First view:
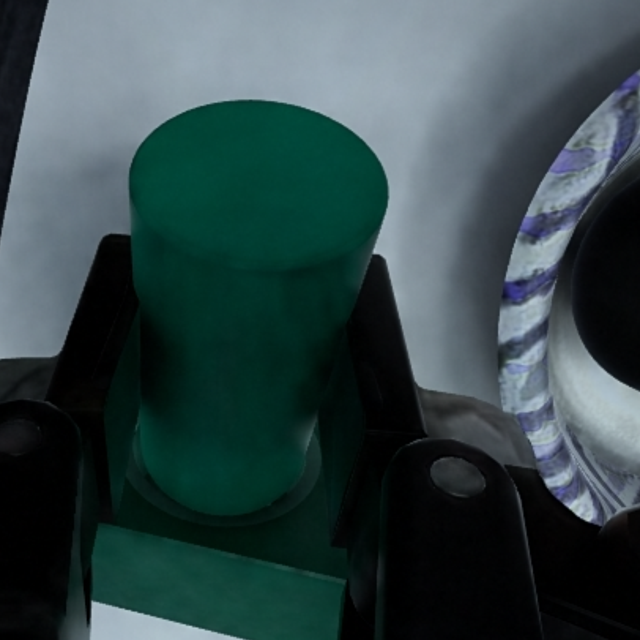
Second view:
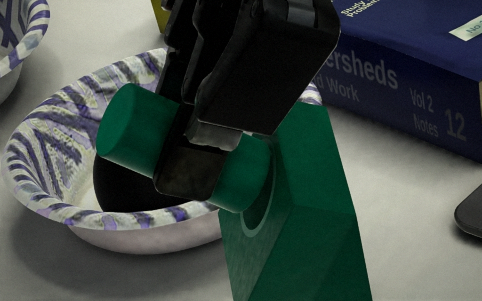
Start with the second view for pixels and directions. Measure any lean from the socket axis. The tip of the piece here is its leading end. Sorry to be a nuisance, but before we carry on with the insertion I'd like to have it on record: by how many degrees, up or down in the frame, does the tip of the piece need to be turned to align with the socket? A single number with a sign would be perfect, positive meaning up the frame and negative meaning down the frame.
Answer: +12°
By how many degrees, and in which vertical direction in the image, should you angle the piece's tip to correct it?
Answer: 12° up
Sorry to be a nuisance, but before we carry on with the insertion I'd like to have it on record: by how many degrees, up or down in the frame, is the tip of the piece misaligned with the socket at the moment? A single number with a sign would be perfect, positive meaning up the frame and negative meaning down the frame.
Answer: -12°
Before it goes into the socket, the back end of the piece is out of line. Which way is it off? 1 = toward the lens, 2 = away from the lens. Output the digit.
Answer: 1
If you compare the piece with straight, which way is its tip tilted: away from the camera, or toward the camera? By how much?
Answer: Away from the camera, 7 degrees
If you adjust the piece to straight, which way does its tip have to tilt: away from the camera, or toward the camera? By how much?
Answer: Toward the camera, 7 degrees
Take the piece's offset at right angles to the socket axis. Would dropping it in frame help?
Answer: Yes
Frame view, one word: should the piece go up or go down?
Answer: down
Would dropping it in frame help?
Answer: Yes
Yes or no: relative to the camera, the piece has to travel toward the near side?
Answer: No
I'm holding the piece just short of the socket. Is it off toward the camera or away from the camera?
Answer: It's off toward the camera.
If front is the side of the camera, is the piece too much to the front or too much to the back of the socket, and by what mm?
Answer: Too much to the front, 1.5 mm.
